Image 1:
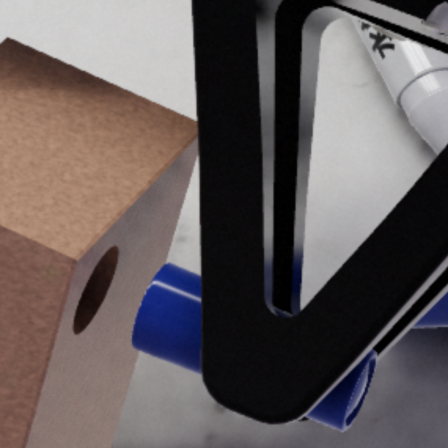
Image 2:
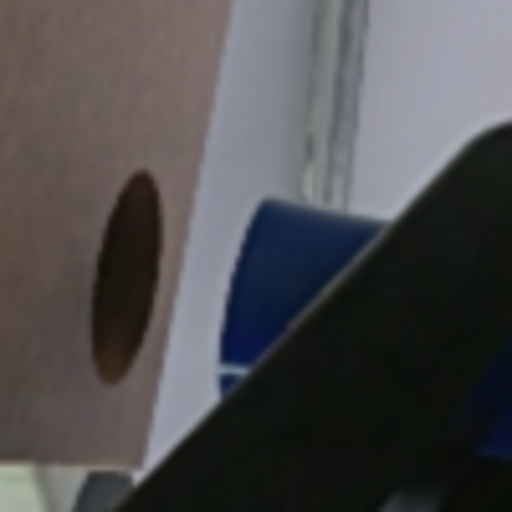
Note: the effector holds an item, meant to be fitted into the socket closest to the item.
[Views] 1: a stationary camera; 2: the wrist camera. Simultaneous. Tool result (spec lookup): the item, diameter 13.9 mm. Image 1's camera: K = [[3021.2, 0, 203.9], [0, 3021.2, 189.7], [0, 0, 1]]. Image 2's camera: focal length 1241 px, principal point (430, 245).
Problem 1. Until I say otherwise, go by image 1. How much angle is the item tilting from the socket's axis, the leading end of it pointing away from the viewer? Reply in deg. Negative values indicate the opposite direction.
+2

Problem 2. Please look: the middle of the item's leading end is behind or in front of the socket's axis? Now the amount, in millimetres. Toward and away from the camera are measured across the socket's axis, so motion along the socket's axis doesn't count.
1.2 mm behind

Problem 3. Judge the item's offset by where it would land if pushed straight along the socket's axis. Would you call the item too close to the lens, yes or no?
No
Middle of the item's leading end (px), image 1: (151, 305)
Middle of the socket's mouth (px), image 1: (96, 290)
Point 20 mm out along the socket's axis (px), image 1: (215, 345)
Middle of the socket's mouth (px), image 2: (129, 278)
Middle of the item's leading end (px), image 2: (248, 300)
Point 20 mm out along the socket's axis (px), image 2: (426, 322)
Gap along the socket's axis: 8.5 mm
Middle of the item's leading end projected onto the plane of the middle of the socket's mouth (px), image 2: (120, 281)
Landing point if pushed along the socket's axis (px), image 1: (101, 282)
